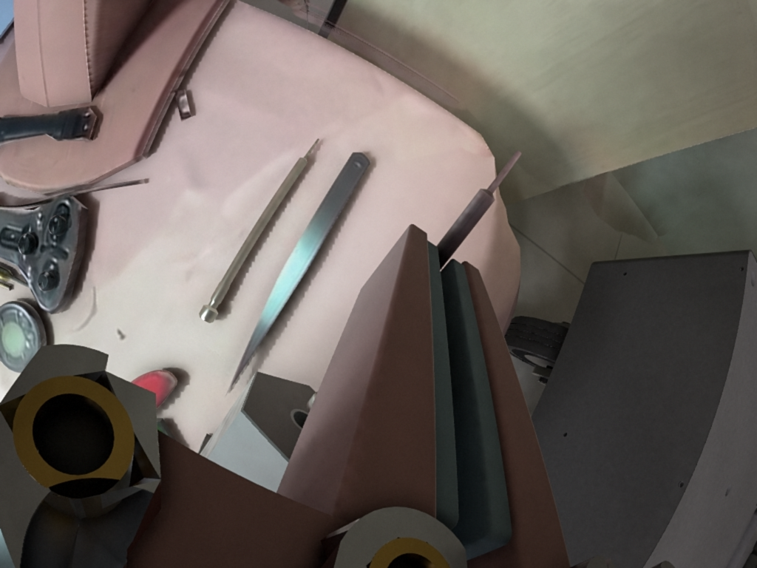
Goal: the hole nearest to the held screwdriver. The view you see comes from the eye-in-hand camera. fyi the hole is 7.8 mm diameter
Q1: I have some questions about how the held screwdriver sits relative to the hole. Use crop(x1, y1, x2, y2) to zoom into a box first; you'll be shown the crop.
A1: crop(270, 360, 370, 460)
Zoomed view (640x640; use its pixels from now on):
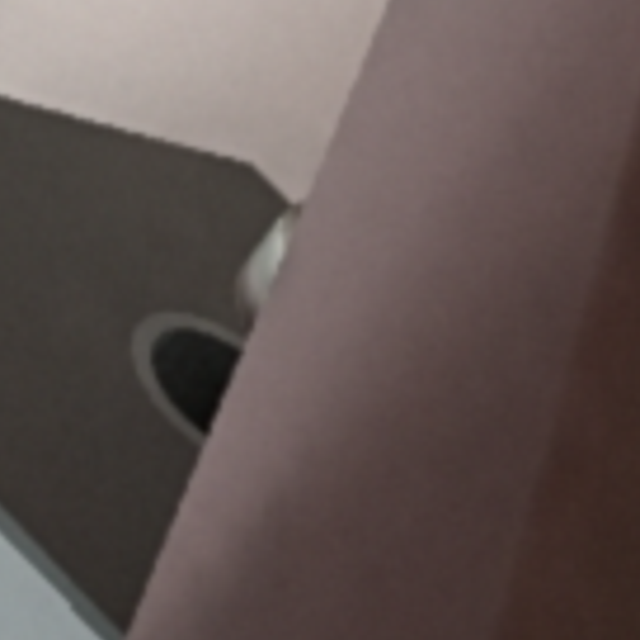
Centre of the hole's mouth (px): (225, 393)
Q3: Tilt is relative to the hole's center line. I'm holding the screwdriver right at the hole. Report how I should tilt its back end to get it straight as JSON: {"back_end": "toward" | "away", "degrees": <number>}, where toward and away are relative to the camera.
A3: {"back_end": "away", "degrees": 11}
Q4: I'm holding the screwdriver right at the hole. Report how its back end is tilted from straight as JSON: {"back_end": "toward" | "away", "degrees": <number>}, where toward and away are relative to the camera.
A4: {"back_end": "toward", "degrees": 11}
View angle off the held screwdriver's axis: 50°
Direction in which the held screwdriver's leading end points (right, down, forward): [-0.57, 0.76, 0.32]
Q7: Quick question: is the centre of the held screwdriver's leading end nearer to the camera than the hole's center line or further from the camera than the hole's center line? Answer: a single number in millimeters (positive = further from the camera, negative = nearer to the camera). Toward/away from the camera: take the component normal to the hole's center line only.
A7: 0
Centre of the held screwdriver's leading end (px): (290, 325)
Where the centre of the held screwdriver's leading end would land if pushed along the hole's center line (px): (232, 395)
